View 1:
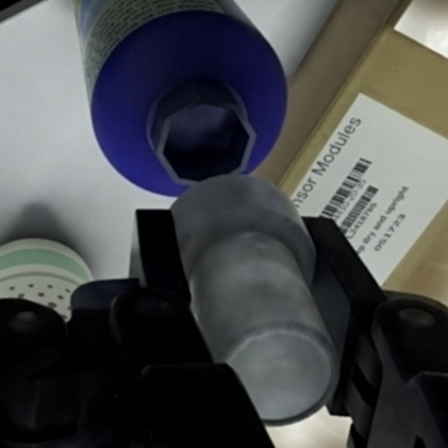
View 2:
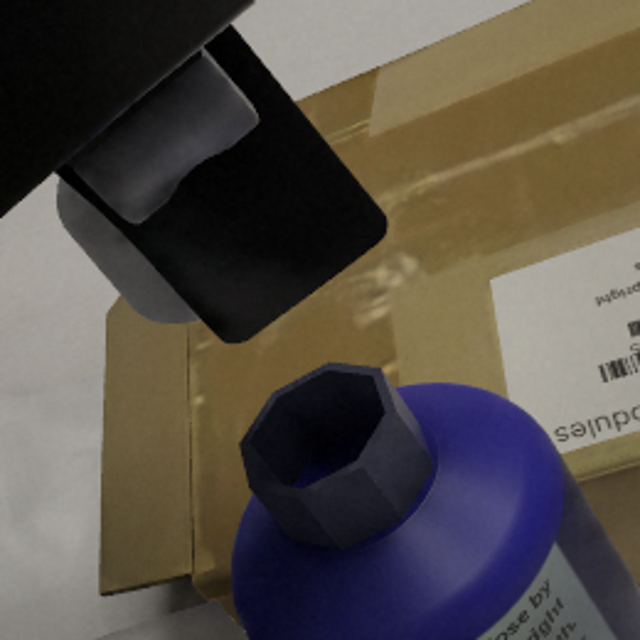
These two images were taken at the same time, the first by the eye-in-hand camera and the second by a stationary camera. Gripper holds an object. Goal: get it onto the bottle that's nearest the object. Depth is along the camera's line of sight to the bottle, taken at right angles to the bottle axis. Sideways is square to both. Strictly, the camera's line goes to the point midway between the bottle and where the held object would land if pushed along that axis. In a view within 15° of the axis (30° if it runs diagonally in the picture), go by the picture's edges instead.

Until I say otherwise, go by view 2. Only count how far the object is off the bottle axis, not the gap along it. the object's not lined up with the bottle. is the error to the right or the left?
to the right
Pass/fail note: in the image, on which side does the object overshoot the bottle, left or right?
Right
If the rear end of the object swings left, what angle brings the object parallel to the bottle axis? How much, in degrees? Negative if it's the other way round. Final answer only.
-3
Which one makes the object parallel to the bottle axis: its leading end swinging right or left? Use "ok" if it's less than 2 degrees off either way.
left
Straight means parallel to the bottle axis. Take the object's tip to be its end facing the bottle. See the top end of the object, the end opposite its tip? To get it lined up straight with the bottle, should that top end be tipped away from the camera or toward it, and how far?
Away from the camera, 3 degrees.
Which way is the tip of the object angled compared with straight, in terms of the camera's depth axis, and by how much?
Away from the camera, 3°
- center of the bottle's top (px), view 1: [206, 145]
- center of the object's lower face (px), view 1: [229, 240]
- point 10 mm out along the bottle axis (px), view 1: [214, 163]
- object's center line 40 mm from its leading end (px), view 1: [270, 356]
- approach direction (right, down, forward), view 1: [-0.06, -0.46, 0.89]
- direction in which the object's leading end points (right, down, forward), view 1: [-0.01, -0.41, 0.91]
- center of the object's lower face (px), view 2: [225, 227]
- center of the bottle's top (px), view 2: [315, 427]
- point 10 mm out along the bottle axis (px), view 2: [278, 379]
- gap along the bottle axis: 33.7 mm
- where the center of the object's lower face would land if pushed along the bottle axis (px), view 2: [353, 407]
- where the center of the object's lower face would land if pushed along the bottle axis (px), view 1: [199, 167]
